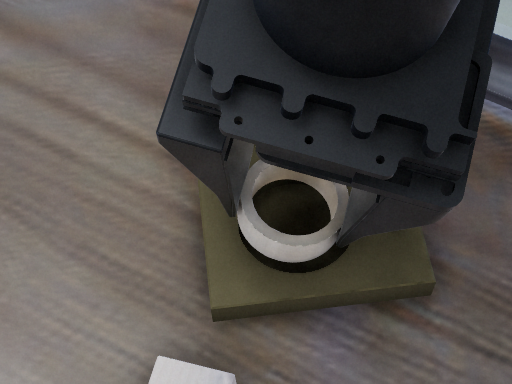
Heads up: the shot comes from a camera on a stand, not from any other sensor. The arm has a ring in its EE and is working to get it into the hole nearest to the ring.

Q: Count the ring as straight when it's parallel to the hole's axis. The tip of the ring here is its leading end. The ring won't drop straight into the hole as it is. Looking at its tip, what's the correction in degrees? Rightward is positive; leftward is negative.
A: +7°
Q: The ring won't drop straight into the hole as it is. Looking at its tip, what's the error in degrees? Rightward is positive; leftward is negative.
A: -7°
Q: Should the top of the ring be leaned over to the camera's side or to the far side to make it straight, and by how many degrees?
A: To the far side, 2 degrees.
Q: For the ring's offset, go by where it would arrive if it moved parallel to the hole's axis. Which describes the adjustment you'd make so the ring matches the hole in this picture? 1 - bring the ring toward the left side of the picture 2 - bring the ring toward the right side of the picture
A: 2
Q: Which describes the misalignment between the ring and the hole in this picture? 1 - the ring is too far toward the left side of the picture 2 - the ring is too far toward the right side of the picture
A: 1
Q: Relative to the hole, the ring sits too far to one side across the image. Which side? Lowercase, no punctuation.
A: left
